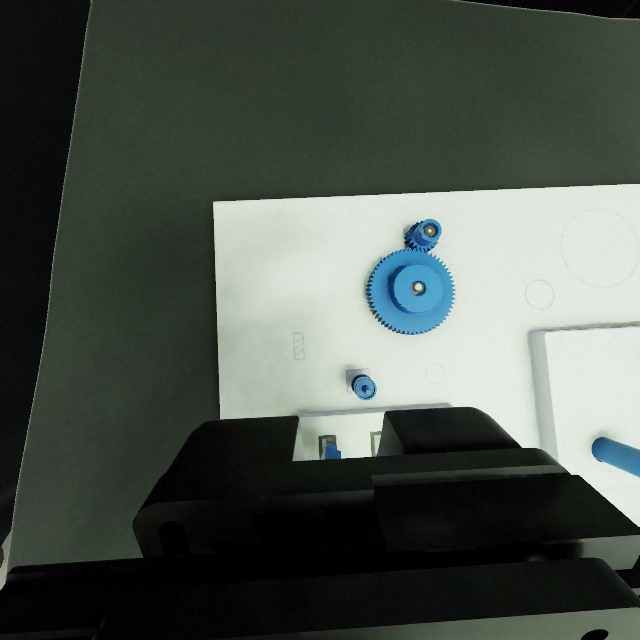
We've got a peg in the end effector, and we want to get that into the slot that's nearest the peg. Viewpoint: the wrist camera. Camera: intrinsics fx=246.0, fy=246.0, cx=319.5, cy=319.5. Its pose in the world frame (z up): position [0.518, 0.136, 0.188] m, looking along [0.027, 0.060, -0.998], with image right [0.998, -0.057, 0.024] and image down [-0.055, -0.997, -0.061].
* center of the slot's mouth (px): [328, 453]
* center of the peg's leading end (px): [327, 454]
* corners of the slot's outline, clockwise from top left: [321, 439], [332, 438], [334, 467], [323, 468]
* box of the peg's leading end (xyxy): [318, 440, 336, 469]
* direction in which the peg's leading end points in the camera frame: [-0.02, -0.09, 1.00]
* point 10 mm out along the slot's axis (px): [329, 460]

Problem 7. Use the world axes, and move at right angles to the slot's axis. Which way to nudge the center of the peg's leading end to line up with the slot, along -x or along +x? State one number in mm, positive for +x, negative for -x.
+1

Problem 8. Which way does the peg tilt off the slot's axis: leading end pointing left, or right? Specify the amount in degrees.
1° right

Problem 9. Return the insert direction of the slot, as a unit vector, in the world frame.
[0.00, 0.00, -1.00]

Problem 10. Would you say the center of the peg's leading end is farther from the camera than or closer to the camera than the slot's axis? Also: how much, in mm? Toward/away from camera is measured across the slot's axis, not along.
5 mm closer

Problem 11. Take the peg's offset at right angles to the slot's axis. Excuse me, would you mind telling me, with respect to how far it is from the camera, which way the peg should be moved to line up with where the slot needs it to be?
Farther from the camera

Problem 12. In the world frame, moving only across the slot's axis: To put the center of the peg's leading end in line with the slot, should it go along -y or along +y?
-y

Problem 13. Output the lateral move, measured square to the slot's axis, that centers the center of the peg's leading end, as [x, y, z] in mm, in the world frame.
[1.1, -4.8, 0.0]

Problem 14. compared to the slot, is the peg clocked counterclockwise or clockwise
clockwise

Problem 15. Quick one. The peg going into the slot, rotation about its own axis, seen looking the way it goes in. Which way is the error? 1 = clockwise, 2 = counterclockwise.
1

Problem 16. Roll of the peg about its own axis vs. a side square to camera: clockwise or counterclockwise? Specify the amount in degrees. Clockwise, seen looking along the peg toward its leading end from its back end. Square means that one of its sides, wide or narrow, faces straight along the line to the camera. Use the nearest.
21° clockwise
